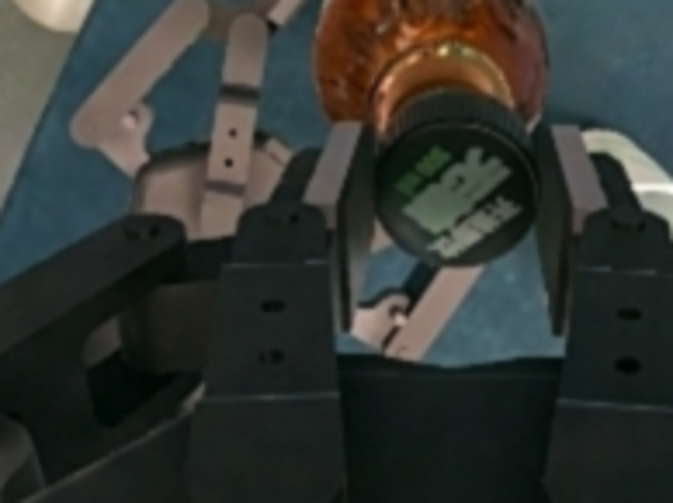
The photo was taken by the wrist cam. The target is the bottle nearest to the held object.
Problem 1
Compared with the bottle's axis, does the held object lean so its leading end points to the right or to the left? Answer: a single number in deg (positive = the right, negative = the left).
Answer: +3.8

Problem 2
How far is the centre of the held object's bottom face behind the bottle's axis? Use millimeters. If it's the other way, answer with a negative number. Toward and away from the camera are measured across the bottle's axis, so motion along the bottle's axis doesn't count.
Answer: 0

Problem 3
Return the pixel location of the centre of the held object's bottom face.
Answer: (455, 161)

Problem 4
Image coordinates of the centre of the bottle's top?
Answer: (444, 134)

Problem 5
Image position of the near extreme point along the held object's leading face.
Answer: (446, 87)

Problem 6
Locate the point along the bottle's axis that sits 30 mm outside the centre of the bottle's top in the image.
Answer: (450, 194)

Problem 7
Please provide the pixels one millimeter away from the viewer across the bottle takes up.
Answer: 4.5

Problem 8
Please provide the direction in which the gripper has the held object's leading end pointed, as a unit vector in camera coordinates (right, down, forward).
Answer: [0.06, -0.29, 0.95]

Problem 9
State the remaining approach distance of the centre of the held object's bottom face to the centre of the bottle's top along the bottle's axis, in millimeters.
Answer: 14 mm

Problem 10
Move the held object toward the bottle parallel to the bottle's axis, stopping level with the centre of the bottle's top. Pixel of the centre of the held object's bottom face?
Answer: (452, 135)

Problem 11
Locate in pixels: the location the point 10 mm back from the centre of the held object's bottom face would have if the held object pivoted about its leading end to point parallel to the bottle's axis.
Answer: (458, 182)
